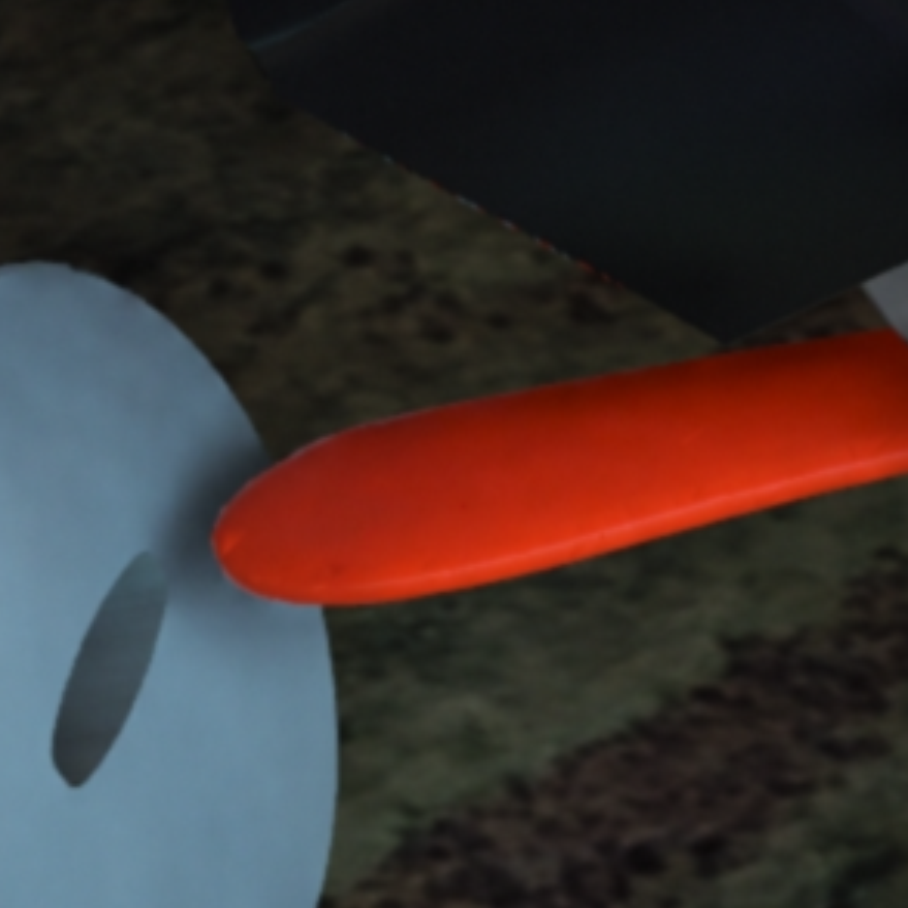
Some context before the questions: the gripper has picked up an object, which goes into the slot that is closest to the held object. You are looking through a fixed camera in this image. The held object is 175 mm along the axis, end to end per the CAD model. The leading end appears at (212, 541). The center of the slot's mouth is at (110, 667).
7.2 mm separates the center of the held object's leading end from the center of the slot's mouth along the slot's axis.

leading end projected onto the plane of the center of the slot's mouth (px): (135, 556)

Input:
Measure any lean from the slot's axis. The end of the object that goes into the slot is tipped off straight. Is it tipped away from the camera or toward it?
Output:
toward

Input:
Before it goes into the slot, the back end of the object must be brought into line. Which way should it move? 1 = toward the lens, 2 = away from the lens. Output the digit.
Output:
1
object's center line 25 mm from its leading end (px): (528, 477)
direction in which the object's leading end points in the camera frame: [-0.93, 0.19, 0.32]
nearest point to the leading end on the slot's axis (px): (188, 653)

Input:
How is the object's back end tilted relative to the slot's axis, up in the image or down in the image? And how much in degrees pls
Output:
0 deg

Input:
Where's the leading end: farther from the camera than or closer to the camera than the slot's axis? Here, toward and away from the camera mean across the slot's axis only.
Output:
farther
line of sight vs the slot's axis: 55 deg
